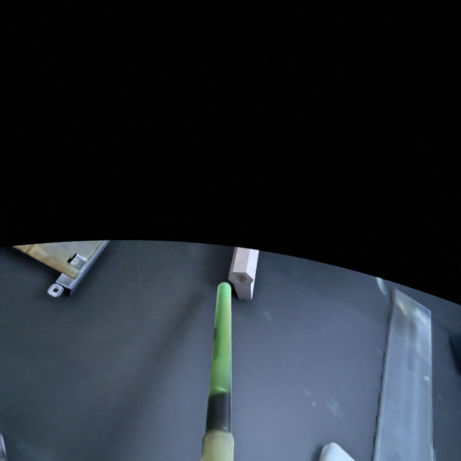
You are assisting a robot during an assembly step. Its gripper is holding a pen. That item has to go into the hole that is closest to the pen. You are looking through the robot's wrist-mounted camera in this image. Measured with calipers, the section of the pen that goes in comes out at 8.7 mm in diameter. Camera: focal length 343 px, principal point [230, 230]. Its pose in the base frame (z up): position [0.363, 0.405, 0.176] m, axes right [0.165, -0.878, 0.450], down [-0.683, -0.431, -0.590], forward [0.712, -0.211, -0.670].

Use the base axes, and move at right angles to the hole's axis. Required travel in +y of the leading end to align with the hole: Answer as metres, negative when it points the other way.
-0.0086

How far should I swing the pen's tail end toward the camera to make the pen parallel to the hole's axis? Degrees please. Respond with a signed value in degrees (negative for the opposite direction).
-17

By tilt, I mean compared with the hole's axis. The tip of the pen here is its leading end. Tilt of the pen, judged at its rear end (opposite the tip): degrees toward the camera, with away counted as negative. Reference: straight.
17°

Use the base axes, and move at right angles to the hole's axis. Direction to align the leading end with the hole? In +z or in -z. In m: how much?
0.0030 m +z

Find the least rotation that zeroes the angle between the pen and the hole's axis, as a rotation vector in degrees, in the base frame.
[0, -18, 0]

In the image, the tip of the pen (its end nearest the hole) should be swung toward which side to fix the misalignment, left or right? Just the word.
right

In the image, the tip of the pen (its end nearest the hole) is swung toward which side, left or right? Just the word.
left
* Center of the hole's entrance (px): [241, 279]
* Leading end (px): [224, 286]
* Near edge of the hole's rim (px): [242, 275]
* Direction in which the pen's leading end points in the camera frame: [0.01, -0.47, 0.88]
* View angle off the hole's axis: 52°
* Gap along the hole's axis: 0.0075 m
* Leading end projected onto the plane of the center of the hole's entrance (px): [226, 276]
